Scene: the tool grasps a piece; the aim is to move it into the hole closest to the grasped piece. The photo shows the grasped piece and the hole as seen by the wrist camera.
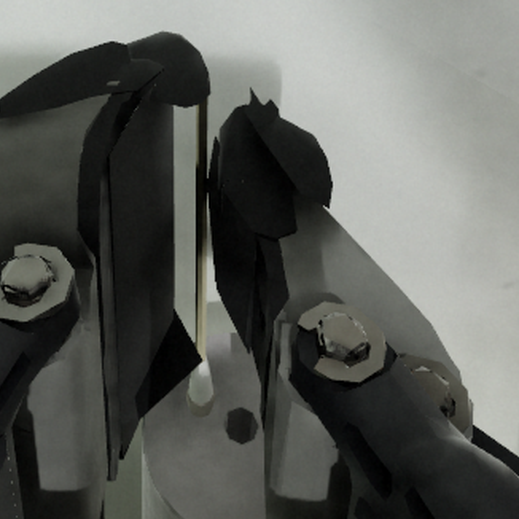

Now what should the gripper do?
Tilt the piece's back end 4° right and 14° closer to the camera, pivoting on its leading end. Move the piece 8 mm right and 2 mm farther from the camera. Then guide it straight in.
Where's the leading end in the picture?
(200, 412)
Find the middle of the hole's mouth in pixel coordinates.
(241, 425)
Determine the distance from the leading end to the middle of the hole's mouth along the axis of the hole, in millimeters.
5
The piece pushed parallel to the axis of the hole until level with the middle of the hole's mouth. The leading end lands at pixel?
(199, 426)
